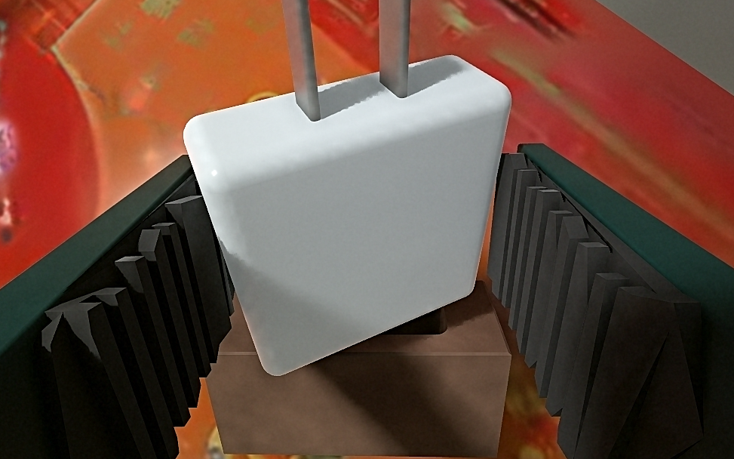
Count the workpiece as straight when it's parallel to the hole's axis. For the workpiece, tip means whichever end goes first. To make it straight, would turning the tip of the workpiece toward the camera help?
Yes
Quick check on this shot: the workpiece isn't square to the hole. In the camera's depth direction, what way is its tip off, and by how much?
Away from the camera, 16°
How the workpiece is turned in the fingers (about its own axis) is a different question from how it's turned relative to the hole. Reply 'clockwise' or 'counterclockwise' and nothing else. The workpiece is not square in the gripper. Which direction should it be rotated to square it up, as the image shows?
clockwise
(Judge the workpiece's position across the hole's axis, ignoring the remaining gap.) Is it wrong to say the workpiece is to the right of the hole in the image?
No
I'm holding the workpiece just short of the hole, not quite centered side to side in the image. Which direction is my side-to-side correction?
Leftward.
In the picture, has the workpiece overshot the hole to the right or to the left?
It has overshot to the right.
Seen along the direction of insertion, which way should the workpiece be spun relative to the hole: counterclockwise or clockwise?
It should be spun clockwise.
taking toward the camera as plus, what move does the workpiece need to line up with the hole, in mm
-14 mm
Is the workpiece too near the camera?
Yes
